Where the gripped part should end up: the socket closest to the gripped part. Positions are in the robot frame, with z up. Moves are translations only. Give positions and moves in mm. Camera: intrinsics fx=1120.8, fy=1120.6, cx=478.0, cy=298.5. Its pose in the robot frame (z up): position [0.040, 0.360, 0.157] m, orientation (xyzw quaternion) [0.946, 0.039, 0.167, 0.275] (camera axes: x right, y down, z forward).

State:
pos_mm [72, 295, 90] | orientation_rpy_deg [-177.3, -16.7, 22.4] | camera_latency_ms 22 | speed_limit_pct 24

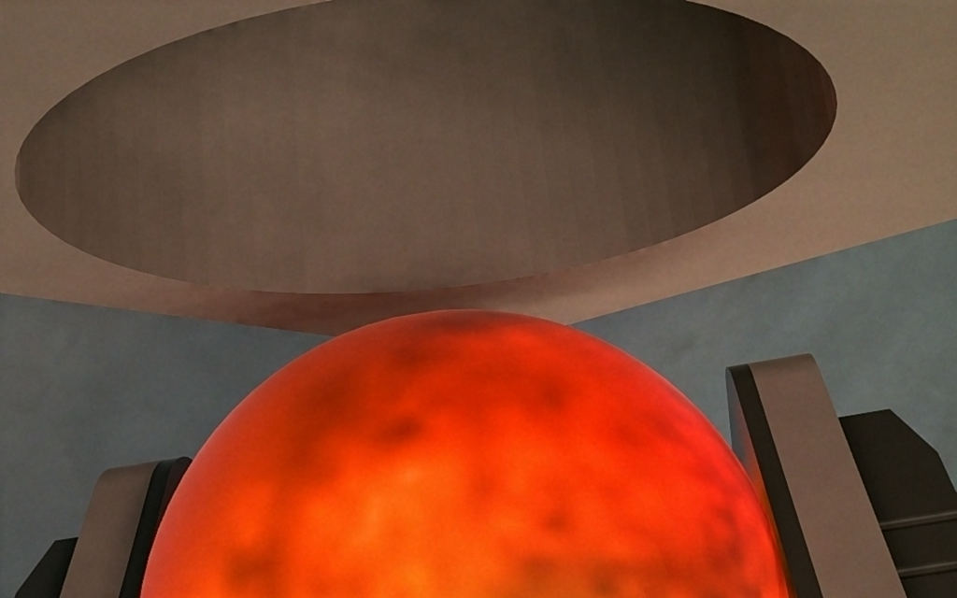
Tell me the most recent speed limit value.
24%
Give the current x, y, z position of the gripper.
[72, 295, 90]
